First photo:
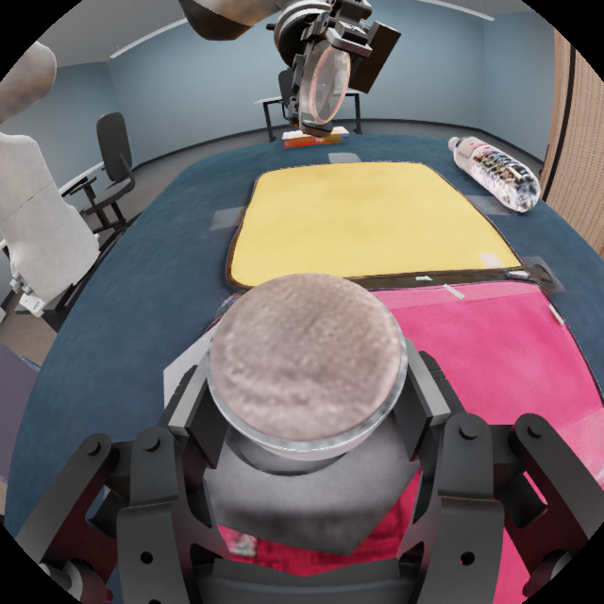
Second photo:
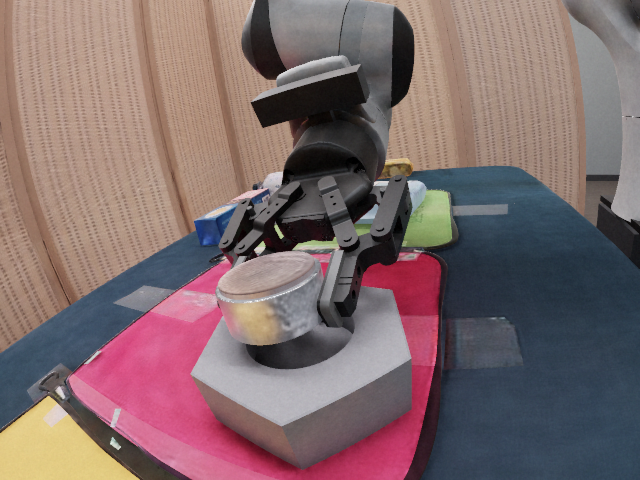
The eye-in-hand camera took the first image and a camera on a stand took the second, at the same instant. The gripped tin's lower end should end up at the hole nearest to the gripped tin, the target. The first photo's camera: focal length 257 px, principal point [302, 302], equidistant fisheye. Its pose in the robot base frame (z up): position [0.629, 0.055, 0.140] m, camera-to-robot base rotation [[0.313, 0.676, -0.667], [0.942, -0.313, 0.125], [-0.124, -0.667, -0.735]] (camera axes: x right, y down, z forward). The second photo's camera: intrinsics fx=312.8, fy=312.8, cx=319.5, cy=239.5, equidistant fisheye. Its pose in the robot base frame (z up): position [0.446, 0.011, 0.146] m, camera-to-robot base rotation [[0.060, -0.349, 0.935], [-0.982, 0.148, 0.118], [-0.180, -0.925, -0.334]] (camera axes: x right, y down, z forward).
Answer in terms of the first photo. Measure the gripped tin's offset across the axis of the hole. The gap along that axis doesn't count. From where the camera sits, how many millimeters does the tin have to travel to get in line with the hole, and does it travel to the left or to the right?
9.3 mm, to the left
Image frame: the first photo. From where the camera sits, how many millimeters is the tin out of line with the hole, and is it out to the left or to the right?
9.3 mm, to the right
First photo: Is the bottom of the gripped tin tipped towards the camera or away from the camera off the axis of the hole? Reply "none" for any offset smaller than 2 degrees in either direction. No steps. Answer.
Away
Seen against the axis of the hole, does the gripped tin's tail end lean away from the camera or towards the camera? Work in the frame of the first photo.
Towards
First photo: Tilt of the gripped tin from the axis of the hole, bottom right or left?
Left
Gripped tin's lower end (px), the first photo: [308, 380]
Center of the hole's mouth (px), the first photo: [289, 397]
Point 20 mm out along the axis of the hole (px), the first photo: [279, 376]
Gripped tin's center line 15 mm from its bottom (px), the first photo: [306, 361]
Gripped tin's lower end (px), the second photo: [278, 314]
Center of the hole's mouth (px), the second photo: [299, 331]
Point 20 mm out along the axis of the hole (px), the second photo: [291, 301]
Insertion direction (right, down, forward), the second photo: [0.18, 0.93, 0.33]
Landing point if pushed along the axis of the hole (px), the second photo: [283, 331]
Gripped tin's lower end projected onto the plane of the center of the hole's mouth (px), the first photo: [311, 392]
